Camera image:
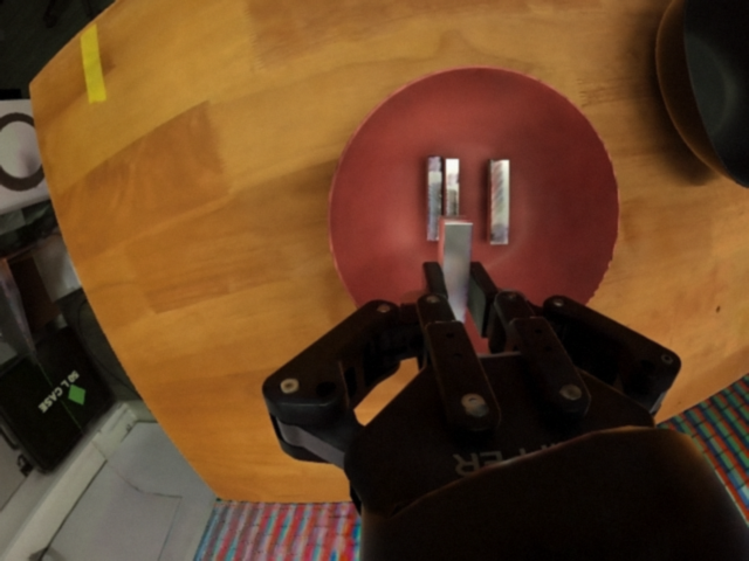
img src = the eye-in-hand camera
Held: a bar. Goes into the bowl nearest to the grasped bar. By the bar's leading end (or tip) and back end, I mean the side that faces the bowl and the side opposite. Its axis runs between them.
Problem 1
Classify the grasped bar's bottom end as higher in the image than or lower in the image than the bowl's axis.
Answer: lower
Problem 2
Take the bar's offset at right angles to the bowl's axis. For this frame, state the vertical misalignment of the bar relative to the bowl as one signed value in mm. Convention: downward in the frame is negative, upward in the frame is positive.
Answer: -21 mm
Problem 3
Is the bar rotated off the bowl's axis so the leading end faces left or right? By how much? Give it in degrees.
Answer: 1.6° left
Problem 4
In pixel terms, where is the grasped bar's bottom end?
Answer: (449, 271)
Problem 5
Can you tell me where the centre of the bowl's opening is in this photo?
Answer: (489, 227)
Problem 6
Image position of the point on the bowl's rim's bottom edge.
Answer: (471, 361)
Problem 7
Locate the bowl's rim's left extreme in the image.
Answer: (329, 224)
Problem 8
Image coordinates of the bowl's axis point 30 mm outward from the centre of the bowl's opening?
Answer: (506, 243)
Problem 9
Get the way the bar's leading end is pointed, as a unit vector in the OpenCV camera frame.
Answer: [0.03, -0.38, 0.93]
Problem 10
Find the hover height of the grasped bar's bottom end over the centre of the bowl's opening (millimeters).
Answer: 12
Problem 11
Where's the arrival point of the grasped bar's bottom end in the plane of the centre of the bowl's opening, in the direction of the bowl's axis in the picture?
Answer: (446, 264)
